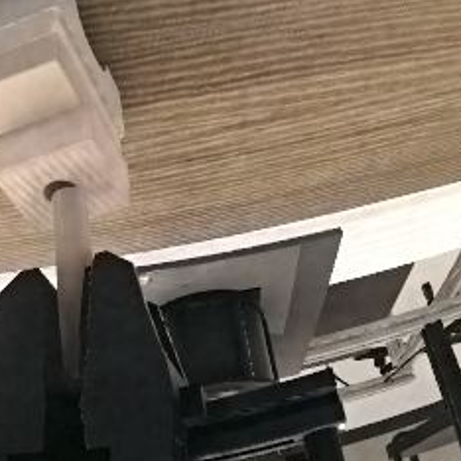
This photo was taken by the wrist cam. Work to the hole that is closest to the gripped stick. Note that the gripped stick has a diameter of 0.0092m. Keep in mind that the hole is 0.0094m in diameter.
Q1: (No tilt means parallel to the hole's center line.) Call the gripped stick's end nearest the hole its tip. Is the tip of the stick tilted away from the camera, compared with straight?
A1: No
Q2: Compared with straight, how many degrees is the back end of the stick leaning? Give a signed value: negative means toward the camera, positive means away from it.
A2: +7°
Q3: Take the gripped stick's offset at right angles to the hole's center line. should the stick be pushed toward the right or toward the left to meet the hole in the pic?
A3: toward the left
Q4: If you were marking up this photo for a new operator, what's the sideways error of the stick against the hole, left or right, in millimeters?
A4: Right, 2 mm
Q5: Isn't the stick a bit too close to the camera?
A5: Yes
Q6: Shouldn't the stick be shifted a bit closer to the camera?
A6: No
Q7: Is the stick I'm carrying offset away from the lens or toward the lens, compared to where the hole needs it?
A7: It's offset toward the lens.
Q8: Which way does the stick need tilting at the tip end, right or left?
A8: Right
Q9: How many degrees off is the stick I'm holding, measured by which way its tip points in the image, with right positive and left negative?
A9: -3°
